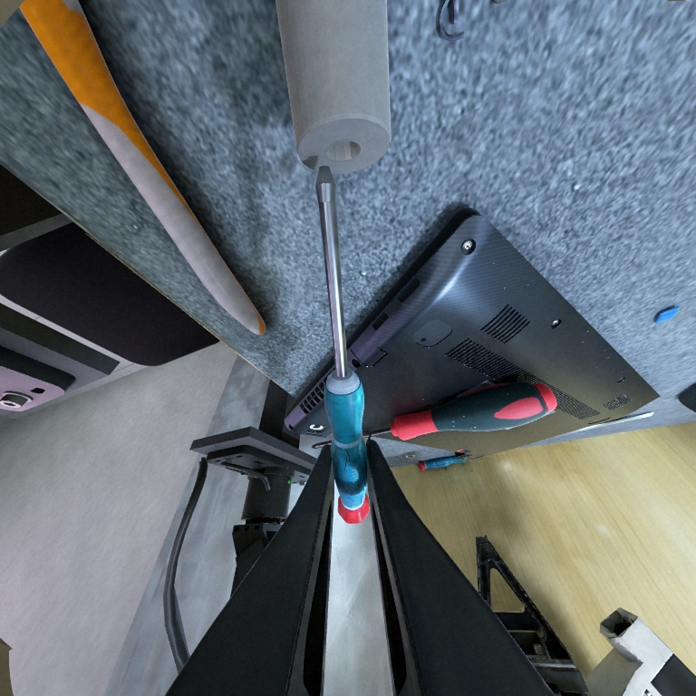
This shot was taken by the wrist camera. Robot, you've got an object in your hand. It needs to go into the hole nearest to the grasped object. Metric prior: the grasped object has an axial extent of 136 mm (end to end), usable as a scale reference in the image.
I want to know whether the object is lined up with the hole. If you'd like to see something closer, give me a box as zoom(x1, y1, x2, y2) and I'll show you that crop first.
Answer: zoom(220, 120, 460, 360)
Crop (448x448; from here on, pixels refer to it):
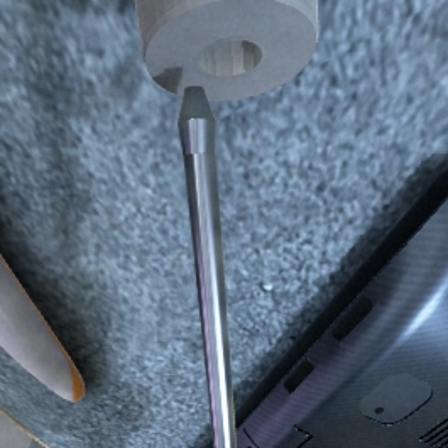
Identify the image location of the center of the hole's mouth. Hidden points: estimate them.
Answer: (230, 59)
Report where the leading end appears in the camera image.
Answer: (193, 87)
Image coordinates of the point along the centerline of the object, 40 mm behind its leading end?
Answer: (226, 417)
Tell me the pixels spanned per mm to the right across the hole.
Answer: 9.2
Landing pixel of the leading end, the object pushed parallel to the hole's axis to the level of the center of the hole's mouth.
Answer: (189, 54)
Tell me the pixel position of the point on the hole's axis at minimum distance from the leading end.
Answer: (233, 92)
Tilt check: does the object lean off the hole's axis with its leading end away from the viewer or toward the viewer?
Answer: Toward
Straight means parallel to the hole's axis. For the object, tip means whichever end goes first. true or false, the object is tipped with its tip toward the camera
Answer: true
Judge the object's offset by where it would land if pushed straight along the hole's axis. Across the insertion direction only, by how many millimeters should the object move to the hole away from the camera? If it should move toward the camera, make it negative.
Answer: +2 mm
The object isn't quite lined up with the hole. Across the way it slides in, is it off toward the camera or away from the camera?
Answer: toward
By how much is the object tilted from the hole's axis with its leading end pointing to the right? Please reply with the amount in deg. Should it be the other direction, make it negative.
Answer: 1
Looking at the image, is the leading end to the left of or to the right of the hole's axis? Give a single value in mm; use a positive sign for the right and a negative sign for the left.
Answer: -4
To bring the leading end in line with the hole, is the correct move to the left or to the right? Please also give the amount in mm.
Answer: Right, 4 mm
